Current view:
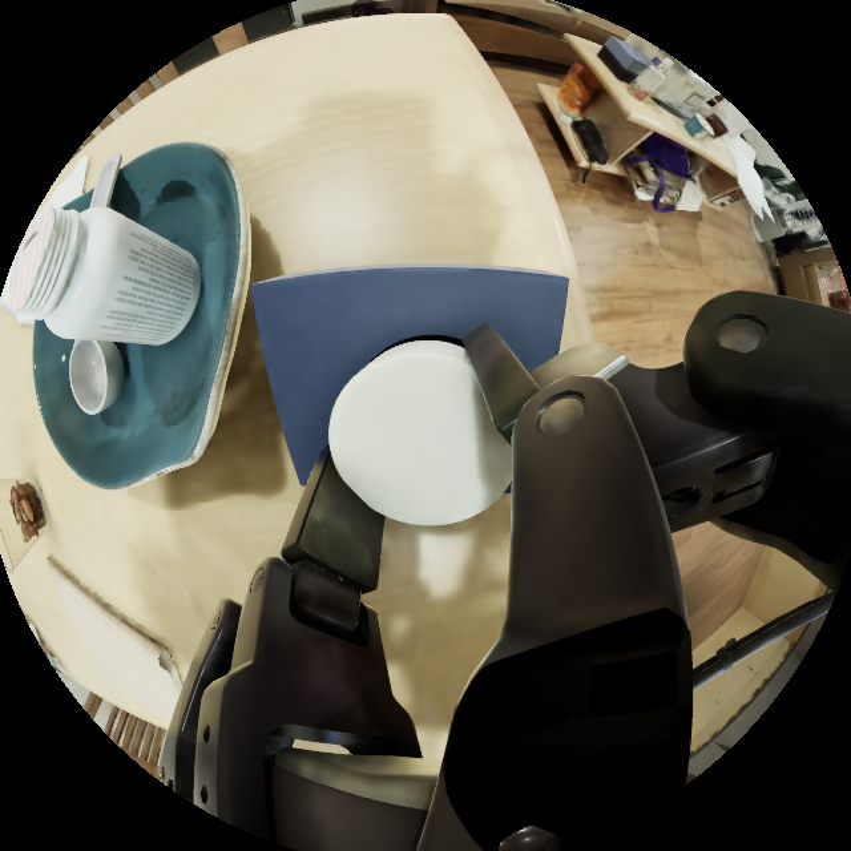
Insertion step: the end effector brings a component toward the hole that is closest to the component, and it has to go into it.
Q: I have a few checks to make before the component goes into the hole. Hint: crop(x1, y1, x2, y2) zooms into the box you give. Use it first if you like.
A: crop(270, 230, 570, 530)
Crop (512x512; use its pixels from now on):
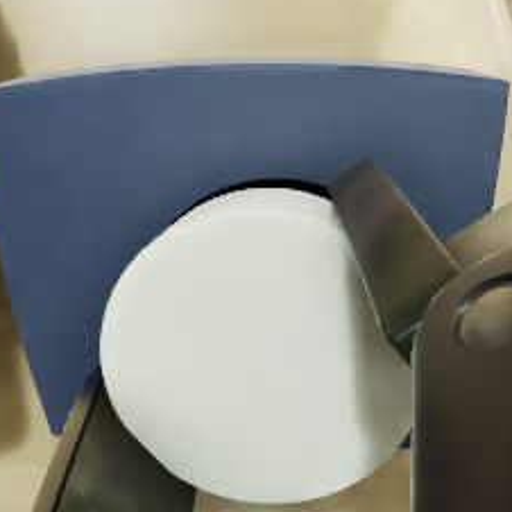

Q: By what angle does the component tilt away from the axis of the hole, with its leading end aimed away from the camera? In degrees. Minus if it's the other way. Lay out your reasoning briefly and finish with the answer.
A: If it were straight, the component would be seen about 33° from end-on
It's seen about 24° from end-on
Its tail end leans 33 - 24 = 9° closer to the camera, so its leading end points farther from the camera
=> 9

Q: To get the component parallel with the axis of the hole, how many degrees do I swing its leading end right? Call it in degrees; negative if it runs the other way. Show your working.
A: Leading end at (271, 328)
10 mm back along its center line: (264, 356)
If it were straight, that would be at (268, 366)
The difference has a component of 5.0 px left
At about 7.12 px/mm, that's 5.0 / 7.12 = 0.7 mm
Its tail end leans asin(0.7 / 10) = 4° that way, so its leading end points right
=> -4

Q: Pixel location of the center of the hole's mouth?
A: (277, 309)

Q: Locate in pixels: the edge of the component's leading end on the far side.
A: (263, 442)

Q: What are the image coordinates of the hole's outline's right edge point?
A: (409, 317)

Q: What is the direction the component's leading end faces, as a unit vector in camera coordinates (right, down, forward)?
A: [0.11, -0.40, 0.91]

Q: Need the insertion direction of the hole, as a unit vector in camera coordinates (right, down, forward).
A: [0.04, -0.55, 0.84]

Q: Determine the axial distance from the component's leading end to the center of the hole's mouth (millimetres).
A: 6.1 mm

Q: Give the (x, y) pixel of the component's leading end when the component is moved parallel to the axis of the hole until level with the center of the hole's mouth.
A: (272, 308)

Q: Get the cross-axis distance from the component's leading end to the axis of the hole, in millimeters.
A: 1.0 mm
